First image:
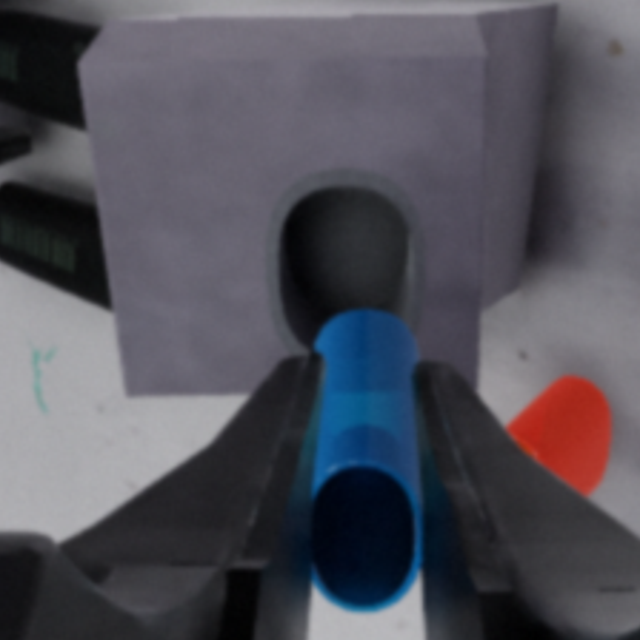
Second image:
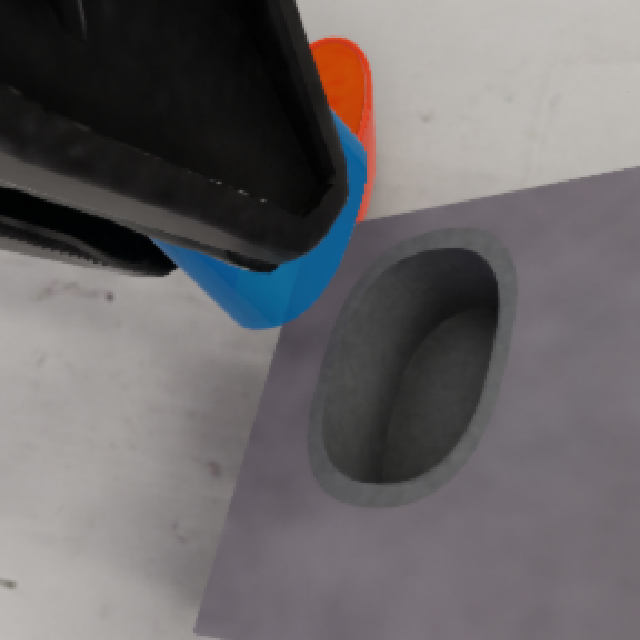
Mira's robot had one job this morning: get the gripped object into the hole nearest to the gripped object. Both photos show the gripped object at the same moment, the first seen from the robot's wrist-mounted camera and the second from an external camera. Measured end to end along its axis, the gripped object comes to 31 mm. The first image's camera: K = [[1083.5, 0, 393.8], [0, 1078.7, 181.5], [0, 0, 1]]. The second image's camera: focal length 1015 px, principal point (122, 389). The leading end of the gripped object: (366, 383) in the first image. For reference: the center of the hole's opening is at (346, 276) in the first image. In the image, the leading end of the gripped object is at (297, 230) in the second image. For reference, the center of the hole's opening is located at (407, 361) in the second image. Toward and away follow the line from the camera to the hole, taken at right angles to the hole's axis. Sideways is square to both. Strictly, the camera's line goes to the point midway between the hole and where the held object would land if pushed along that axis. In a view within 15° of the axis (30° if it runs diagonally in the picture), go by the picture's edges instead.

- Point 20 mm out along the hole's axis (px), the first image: (343, 344)
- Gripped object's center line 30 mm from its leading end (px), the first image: (362, 535)
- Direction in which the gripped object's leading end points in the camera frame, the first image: [-0.01, -0.47, 0.88]
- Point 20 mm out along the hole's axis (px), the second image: (317, 277)
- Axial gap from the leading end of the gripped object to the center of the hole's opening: 22 mm
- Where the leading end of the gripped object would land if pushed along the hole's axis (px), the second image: (394, 323)
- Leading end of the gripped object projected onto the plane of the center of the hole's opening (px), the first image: (366, 305)
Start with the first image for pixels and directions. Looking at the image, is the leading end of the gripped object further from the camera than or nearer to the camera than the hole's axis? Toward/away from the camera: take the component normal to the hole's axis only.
Further
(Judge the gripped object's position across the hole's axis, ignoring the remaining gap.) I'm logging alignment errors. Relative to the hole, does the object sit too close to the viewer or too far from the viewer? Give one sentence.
It sits too far from the viewer.
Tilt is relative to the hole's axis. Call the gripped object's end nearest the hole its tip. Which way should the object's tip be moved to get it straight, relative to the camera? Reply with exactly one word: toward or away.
away
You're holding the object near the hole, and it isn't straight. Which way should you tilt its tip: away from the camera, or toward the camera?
away
